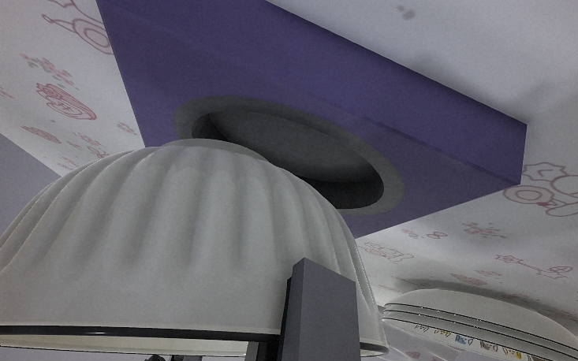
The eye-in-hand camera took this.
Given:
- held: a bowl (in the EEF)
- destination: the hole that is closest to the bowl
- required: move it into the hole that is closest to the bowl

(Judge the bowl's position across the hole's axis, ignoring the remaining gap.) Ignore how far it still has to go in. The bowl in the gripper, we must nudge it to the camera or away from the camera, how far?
Away from the camera, 15 mm.
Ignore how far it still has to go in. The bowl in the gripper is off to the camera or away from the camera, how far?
To the camera, 15 mm.
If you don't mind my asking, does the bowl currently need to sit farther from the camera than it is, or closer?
farther
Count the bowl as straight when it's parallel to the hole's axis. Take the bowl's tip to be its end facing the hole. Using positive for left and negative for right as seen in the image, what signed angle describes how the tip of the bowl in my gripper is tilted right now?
14°
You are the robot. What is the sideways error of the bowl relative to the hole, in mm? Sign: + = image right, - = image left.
-27 mm
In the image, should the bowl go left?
No
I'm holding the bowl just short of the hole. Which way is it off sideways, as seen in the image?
Left.
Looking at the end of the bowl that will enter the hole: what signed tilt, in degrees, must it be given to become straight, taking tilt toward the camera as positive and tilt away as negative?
9°
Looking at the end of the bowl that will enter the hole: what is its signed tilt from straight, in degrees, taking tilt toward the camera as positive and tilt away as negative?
-9°
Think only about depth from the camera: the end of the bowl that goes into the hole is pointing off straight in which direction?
Away from the camera
